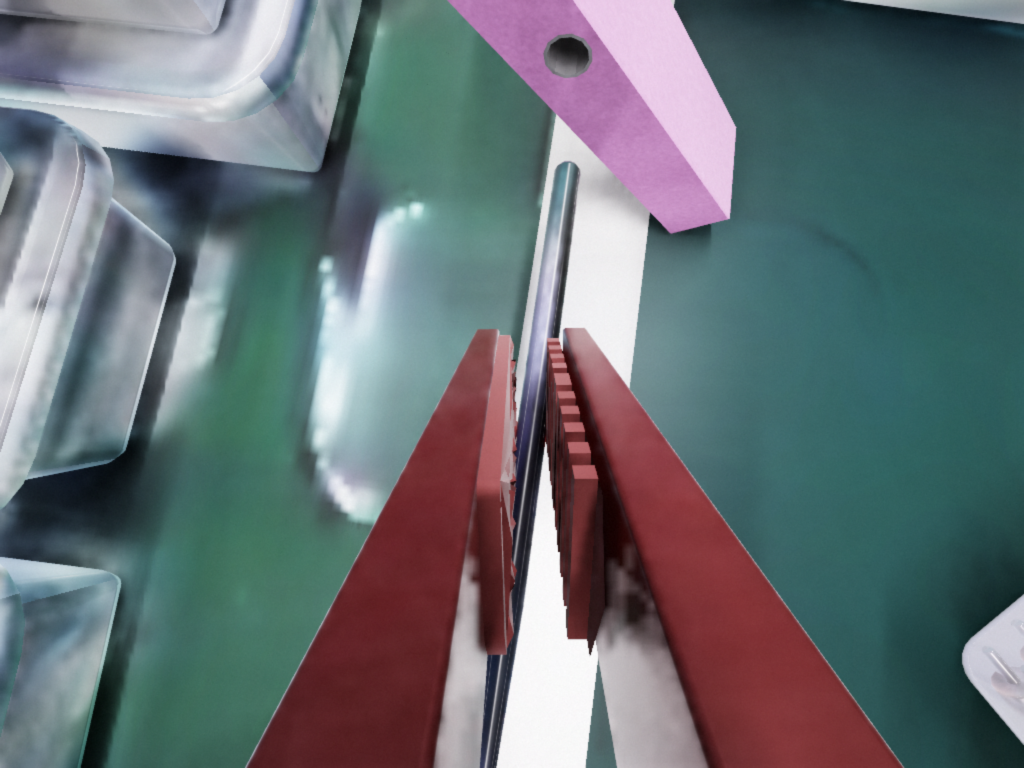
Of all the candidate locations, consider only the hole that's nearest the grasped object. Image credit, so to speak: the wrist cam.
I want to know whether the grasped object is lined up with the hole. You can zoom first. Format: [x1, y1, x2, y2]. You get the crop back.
[440, 20, 750, 330]
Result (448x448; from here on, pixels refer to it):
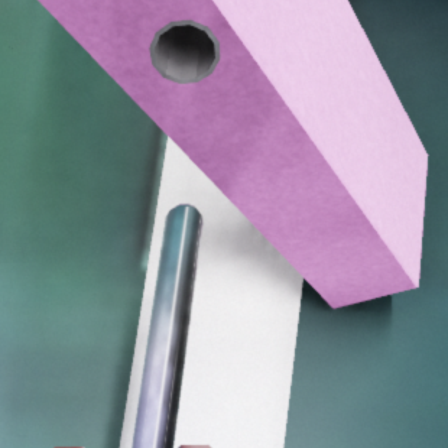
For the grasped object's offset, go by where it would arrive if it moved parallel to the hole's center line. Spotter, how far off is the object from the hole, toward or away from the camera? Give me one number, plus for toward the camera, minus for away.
-3.6 mm
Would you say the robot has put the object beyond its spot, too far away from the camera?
Yes
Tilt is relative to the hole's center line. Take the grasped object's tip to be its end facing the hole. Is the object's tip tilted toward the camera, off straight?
No.
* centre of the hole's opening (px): (184, 53)
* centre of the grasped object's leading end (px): (185, 212)
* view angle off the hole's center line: 44.3°
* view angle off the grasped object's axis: 50.1°
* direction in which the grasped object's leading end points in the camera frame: [0.15, -0.96, 0.22]
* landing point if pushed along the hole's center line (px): (203, 76)
